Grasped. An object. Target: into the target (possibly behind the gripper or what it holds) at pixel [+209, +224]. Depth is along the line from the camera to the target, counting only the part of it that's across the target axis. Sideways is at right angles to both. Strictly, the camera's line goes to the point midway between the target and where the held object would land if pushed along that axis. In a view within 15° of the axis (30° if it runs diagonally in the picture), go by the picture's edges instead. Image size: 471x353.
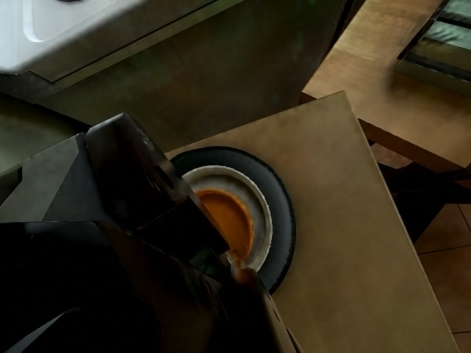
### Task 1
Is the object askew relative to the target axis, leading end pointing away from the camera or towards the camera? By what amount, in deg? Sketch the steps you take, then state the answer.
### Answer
Leading end at [215, 229]
10 mm back along its center line: [209, 232]
If it were straight, that would be at [209, 232]
The difference has a component of 0.3 px away from the camera
At about 1.39 px/mm, that's 0.3 / 1.39 = 0.2 mm
Its rear end leans asin(0.2 / 10) = 1° that way, so its leading end points towards the camera
Answer: 1° towards

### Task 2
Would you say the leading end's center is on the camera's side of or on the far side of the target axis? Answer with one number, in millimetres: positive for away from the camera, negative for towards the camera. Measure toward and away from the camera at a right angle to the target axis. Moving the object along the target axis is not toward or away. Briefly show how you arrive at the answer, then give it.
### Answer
Leading end at [215, 229], target at [209, 224]
Gap along the axis ≈ 4.6 mm
Pushed straight in, it lands at [217, 228]
Its miss has a component of 5.2 px towards the camera
Scale that way ≈ 1.23 px/mm
Offset = 5.2 / 1.23 = 4.2 mm
Answer: -4.2

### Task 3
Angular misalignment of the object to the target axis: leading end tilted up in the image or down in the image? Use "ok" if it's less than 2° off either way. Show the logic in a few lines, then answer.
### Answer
Leading end at [215, 229]
10 mm back along its center line: [209, 232]
If it were straight, that would be at [209, 232]
The difference has a component of 0.0 px down in the image
At about 1.51 px/mm, that's 0.0 / 1.51 = 0.0 mm
Its rear end leans asin(0.0 / 10) = 0° that way
Answer: ok

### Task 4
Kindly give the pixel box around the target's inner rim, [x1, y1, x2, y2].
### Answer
[159, 168, 268, 286]

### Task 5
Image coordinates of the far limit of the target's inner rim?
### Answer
[162, 247]

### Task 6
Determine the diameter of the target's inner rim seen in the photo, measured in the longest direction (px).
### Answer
119

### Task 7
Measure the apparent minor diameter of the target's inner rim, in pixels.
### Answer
108

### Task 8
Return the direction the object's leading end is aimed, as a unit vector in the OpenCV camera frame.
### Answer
[0.24, 0.12, 0.96]

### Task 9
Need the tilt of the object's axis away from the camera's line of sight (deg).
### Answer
23
